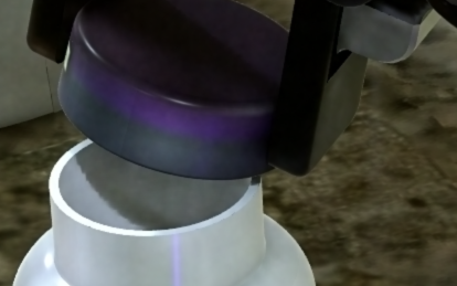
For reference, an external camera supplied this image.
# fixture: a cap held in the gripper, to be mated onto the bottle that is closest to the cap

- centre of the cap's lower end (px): x=176, y=116
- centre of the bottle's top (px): x=154, y=178
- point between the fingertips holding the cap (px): x=191, y=90
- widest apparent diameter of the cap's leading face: 244 px
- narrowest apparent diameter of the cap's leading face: 117 px
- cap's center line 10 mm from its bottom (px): x=190, y=62
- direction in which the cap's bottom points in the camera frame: [-0.21, 0.84, 0.51]
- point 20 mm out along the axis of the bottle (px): x=147, y=70
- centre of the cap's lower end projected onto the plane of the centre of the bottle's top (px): x=178, y=147
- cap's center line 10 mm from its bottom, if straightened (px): x=173, y=62
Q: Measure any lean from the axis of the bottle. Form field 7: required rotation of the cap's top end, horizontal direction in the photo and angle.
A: Left, 16°
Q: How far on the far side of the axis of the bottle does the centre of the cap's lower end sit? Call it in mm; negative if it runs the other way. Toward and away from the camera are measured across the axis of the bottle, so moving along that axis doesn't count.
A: 8.9
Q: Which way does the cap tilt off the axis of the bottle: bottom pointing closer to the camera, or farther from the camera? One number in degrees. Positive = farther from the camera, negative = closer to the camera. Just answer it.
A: -1
